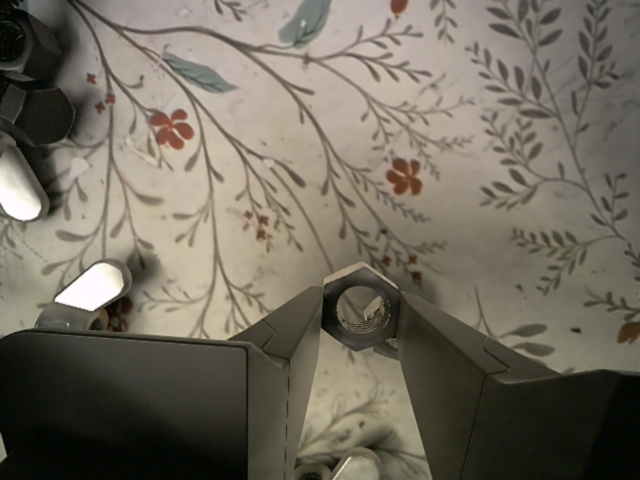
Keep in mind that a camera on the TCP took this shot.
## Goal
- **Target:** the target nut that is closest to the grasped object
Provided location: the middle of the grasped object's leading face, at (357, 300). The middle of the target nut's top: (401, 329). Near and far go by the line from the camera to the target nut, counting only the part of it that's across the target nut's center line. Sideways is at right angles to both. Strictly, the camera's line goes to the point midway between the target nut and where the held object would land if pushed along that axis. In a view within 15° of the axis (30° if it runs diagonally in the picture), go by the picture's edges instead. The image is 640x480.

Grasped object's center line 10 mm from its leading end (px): (360, 309)
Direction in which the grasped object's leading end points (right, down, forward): [0.02, -0.10, 0.99]
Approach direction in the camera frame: [0.00, -0.09, 1.00]
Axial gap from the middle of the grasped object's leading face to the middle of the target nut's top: 10.1 mm
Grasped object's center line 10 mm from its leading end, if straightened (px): (360, 308)
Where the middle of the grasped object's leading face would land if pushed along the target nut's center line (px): (354, 292)

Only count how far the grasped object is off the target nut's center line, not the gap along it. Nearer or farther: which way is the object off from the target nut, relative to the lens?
Nearer

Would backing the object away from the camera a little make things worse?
No

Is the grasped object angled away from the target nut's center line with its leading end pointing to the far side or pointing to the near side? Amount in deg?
0 deg
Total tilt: 1 deg
